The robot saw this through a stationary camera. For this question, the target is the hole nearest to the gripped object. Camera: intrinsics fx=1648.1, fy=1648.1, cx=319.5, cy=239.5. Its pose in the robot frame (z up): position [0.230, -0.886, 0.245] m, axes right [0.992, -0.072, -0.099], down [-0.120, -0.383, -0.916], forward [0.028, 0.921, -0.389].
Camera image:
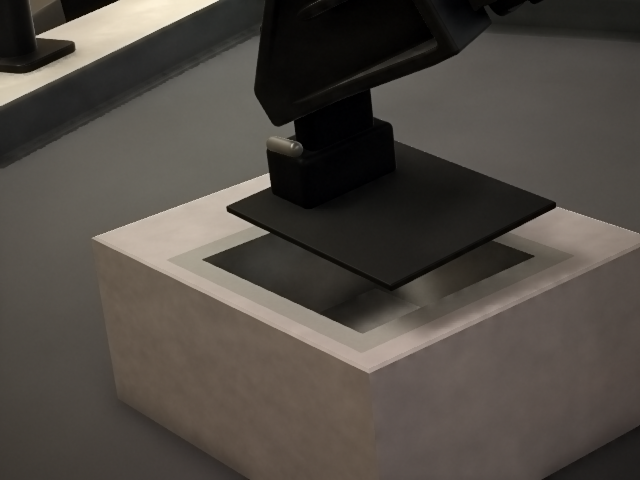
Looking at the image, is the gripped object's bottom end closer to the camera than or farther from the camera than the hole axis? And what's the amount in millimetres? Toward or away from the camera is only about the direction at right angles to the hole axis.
2.7 mm closer

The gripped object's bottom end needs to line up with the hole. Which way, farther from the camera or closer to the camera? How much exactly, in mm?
2.7 mm farther

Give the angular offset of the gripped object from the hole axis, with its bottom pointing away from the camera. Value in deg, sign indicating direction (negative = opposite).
4.4

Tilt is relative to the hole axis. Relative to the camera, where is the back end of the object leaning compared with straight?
Toward the camera

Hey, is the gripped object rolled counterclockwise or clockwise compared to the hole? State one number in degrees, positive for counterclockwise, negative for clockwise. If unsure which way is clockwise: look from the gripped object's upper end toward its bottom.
0.5

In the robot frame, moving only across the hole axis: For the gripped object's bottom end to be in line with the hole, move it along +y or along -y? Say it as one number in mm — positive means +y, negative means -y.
3.2

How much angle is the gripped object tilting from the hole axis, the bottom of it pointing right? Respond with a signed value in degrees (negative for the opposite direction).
0.5

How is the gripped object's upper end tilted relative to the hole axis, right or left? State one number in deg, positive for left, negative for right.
0.5

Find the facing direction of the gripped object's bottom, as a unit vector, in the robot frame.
[0.01, 0.08, -1.00]

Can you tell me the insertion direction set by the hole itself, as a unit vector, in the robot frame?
[0.00, 0.00, -1.00]

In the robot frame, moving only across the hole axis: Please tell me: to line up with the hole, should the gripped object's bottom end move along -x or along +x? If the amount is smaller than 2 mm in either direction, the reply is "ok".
-x

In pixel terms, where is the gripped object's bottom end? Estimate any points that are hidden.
(388, 210)

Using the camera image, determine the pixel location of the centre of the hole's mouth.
(364, 257)

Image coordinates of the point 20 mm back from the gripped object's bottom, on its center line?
(381, 144)

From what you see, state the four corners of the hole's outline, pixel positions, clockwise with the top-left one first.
(201, 259), (366, 195), (535, 256), (362, 333)

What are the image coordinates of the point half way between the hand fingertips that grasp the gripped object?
(293, 85)

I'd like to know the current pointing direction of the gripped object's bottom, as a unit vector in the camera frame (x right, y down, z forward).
[0.11, 0.88, 0.46]

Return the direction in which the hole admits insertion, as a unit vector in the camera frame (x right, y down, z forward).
[0.10, 0.92, 0.39]

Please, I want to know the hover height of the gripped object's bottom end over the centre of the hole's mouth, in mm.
14.9

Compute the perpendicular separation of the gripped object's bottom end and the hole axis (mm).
8.2
